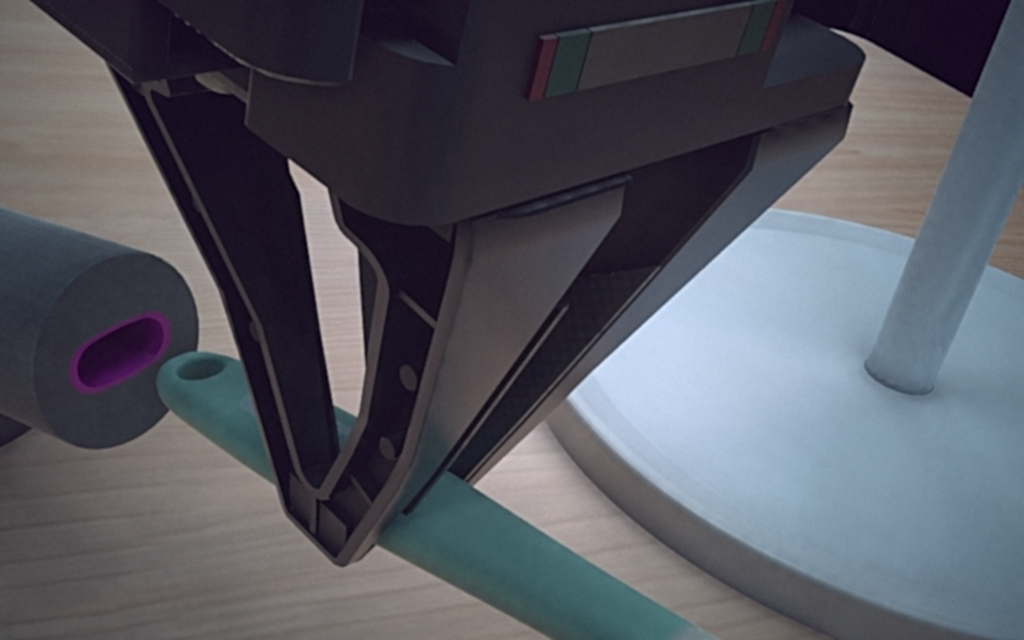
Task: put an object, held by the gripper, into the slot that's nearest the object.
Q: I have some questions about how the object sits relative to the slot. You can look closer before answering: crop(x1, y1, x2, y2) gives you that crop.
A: crop(0, 260, 330, 590)
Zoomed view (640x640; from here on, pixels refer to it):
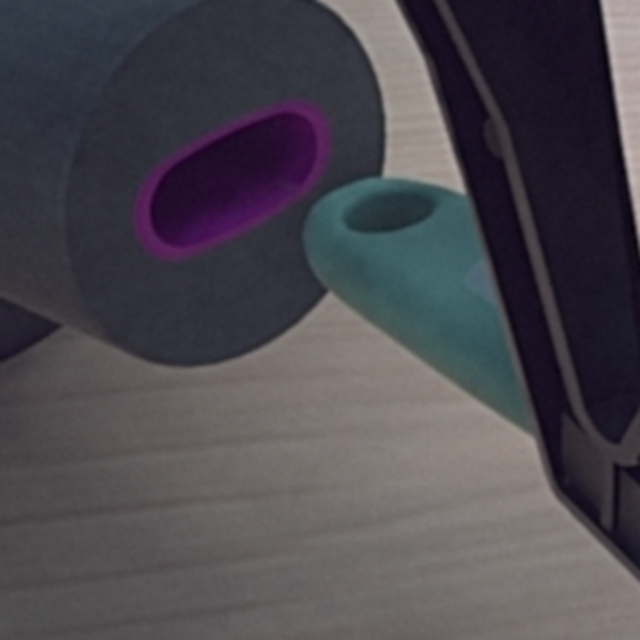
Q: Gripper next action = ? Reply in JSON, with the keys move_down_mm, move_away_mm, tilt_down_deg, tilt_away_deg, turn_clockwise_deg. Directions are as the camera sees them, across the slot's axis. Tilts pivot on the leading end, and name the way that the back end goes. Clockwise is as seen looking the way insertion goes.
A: {"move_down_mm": 0.8, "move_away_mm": -2.5, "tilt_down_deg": -6, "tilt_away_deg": 7, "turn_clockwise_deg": 0}
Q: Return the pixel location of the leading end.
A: (339, 208)
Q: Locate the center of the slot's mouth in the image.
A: (236, 178)
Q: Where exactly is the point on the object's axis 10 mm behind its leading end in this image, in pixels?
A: (405, 246)
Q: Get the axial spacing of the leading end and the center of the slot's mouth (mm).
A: 10.5 mm
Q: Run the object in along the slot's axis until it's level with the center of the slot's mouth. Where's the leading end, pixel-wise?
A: (259, 177)
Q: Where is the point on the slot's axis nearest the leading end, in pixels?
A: (316, 209)
